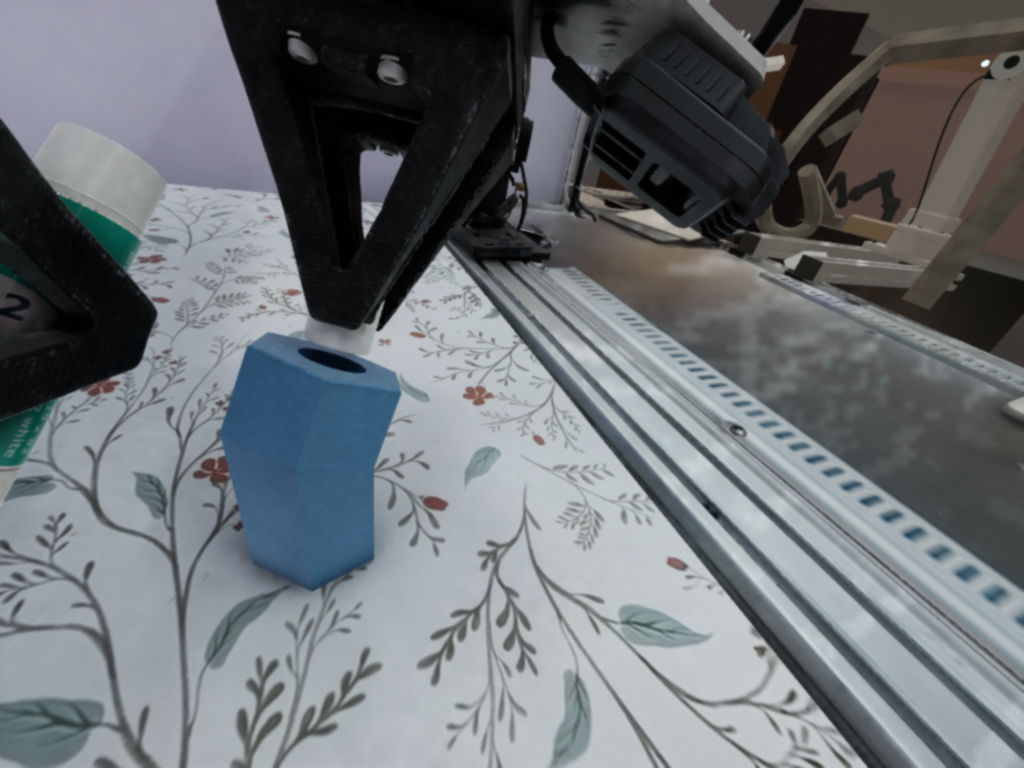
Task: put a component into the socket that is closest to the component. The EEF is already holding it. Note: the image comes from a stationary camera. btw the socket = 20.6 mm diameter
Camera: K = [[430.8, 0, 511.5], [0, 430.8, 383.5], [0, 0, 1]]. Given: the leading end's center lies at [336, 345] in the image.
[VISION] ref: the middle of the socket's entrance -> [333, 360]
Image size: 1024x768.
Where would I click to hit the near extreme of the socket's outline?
[330, 367]
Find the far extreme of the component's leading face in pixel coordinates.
[338, 340]
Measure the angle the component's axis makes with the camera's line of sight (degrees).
81°
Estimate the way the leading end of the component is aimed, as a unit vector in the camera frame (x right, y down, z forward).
[-0.31, 0.94, 0.12]
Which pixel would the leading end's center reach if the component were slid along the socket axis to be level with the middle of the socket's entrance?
[331, 360]
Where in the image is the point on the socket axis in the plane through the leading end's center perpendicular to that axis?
[338, 345]
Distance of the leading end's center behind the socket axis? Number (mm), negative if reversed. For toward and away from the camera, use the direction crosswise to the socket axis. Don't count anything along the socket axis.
0.2
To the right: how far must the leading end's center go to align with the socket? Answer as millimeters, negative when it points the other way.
0.4
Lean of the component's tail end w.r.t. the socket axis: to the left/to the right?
left
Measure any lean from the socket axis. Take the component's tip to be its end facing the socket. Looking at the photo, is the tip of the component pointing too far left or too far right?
It's pointing too far right.
